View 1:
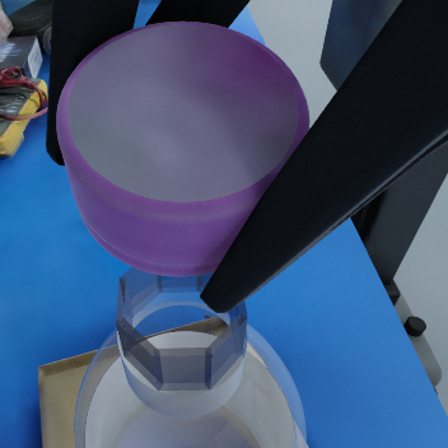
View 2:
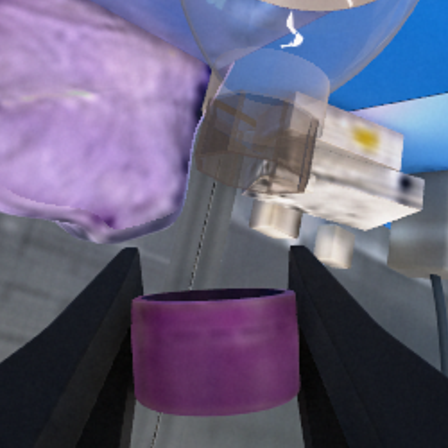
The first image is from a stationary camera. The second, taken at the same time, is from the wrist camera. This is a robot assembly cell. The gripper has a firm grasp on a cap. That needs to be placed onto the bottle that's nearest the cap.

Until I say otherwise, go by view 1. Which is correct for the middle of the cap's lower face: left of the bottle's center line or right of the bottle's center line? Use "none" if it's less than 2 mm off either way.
none
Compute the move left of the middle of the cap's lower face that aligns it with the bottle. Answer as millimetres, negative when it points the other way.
0.4
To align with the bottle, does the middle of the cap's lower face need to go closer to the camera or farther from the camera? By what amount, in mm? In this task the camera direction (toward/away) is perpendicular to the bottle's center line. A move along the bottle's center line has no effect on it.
3.3 mm closer
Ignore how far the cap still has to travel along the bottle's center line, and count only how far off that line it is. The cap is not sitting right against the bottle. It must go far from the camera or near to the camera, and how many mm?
Near to the camera, by 3.3 mm.
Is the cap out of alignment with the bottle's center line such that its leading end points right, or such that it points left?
left
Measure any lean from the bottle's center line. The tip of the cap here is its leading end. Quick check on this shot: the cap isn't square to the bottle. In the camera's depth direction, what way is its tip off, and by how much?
Away from the camera, 19°
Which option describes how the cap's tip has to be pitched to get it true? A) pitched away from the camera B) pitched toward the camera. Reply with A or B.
B
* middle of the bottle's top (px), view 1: (179, 296)
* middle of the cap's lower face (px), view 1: (177, 180)
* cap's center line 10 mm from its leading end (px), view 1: (179, 139)
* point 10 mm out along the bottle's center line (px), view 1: (178, 261)
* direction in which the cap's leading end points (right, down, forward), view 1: [0.04, 0.47, 0.88]
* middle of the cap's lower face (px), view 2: (213, 294)
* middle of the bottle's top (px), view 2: (250, 174)
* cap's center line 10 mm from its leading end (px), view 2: (215, 352)
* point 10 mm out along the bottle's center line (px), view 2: (240, 221)
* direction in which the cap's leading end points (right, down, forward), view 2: [-0.04, -0.97, 0.24]
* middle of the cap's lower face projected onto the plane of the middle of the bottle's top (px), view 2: (240, 168)
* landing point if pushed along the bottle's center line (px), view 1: (181, 281)
